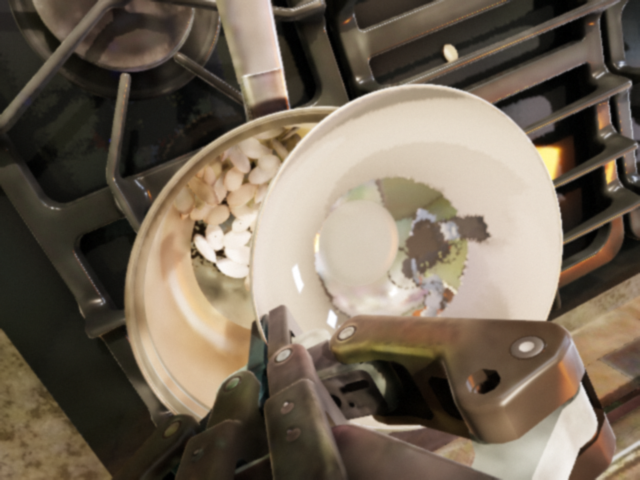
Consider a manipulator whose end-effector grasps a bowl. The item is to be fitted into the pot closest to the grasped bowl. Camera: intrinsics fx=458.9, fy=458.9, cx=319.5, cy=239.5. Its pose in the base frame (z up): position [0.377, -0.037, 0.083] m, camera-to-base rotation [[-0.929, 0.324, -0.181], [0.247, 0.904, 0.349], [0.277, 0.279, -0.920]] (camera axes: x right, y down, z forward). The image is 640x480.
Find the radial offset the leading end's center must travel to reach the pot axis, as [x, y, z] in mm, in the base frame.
[22.1, 23.8, 0.0]
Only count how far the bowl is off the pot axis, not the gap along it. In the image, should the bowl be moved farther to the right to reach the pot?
No
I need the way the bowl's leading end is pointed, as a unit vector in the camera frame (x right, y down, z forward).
[-0.31, -0.13, 0.94]
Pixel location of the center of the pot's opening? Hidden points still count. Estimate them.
(323, 297)
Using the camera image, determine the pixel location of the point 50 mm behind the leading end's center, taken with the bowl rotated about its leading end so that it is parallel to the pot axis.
(407, 281)
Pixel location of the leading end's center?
(358, 243)
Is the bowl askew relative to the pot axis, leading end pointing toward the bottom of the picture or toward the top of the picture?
Down
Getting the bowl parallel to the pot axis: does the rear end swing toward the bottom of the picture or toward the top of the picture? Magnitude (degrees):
Down, 9 degrees
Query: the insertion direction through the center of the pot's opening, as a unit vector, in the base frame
[0.00, 0.00, -1.00]
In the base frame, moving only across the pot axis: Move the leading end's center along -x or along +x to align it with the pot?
+x
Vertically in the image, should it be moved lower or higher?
Lower
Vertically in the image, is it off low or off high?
High
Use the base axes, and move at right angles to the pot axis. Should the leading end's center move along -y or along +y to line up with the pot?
+y
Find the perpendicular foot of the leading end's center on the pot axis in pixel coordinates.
(327, 303)
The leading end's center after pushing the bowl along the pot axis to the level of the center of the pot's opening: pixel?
(354, 239)
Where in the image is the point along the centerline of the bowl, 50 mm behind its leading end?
(412, 261)
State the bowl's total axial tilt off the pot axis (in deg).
9 degrees
